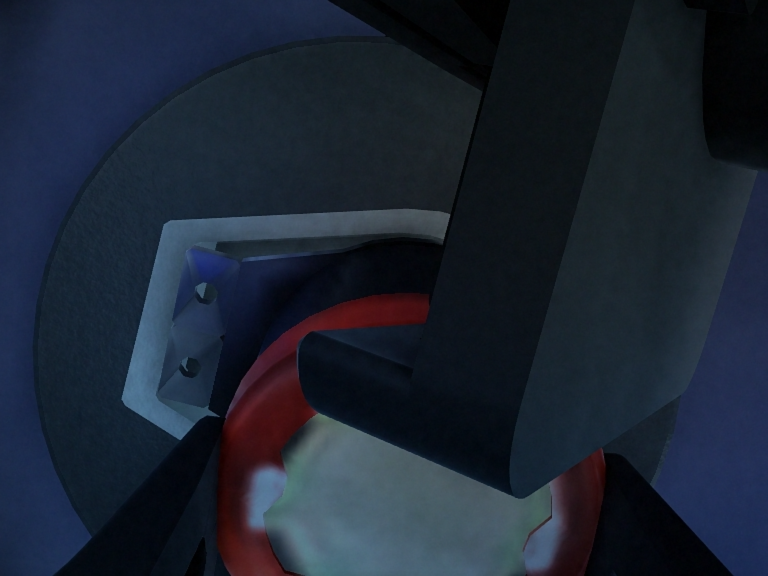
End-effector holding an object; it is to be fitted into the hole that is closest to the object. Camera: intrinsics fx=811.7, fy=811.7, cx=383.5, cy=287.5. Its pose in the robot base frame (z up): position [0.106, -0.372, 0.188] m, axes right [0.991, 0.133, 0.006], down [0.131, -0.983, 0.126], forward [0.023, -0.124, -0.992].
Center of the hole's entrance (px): [358, 371]
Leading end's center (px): [361, 367]
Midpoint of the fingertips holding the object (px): [408, 465]
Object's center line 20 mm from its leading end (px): [357, 426]
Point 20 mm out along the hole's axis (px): [355, 399]
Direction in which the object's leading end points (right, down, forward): [0.01, -0.35, 0.94]
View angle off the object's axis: 26°

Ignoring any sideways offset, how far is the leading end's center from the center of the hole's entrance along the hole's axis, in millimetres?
Can't tell exactly from nearly end-on: about 0 to 14 mm. A look from the side would settle it.
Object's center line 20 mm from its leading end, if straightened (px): [359, 397]
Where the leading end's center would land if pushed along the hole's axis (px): [362, 356]

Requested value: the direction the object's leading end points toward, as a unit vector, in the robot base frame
[-0.01, 0.23, -0.97]

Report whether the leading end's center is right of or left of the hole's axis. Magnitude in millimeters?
0.8 mm right

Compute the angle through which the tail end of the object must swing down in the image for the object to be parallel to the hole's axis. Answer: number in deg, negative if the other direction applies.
-13

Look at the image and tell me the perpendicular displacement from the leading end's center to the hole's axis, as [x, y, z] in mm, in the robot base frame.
[-0.4, -2.8, 0.0]

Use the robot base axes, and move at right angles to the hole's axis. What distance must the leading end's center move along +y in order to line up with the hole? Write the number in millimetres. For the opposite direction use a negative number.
-2.8

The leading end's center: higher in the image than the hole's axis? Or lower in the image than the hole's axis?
Higher

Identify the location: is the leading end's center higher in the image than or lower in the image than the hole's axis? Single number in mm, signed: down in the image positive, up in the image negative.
-2.8

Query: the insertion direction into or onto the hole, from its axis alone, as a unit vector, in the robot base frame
[0.00, 0.00, -1.00]
